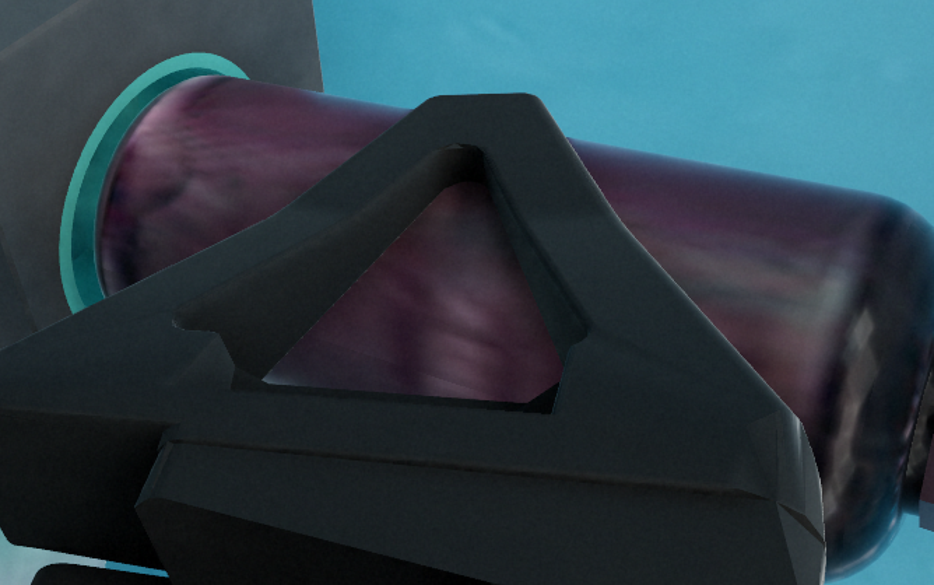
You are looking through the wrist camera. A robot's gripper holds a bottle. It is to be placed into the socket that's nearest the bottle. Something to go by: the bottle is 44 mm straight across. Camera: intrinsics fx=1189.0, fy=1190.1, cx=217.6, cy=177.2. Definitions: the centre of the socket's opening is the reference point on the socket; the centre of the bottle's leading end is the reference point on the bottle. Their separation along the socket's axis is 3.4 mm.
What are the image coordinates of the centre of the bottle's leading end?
(178, 208)
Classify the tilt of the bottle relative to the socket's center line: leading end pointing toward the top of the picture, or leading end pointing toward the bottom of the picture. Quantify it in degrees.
Down, 5 degrees
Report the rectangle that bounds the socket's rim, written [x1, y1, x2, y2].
[71, 67, 261, 336]
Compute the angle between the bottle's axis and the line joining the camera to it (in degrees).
52 degrees
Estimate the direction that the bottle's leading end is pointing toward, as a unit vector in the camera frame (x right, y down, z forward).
[-0.78, -0.19, 0.59]
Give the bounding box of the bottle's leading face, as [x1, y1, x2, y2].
[86, 78, 256, 334]
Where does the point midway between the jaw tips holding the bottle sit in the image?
(513, 240)
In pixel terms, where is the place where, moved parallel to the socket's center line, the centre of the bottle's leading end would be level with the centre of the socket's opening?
(162, 202)
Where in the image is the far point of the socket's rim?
(246, 233)
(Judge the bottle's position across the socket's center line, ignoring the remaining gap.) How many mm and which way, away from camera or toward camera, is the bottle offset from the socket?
3.1 mm toward the camera.
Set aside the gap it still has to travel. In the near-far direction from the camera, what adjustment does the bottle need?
Move it farther from the camera.
